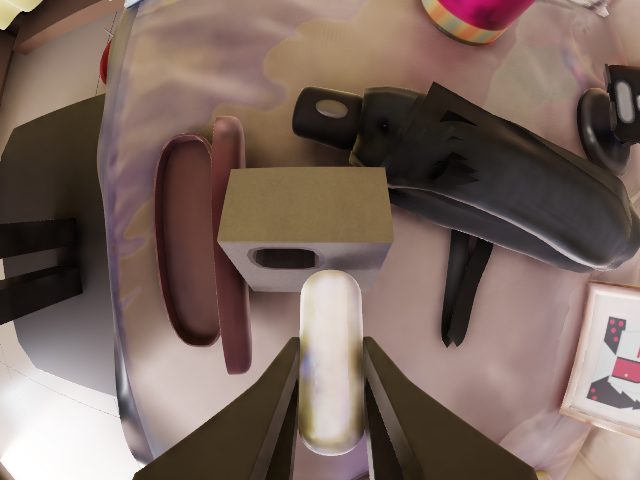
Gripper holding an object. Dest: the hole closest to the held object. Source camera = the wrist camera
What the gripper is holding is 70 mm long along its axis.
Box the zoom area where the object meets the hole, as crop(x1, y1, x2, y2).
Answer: crop(200, 130, 550, 480)
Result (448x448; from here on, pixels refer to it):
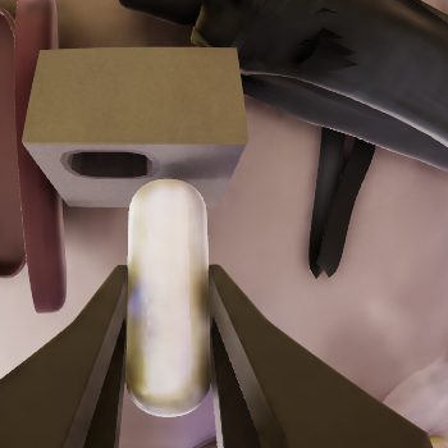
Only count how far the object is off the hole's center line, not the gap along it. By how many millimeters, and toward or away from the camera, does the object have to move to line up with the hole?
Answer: 5.4 mm toward the camera.
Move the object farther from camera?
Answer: No
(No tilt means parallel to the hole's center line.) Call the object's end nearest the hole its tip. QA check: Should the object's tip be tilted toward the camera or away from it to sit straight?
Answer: The tip should be tilted 2° toward the camera.
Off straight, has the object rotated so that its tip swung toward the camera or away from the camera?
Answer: Away from the camera
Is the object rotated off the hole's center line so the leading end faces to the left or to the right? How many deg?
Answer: 0°
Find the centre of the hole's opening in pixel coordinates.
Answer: (110, 165)
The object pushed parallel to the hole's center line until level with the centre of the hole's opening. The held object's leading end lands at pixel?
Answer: (167, 173)
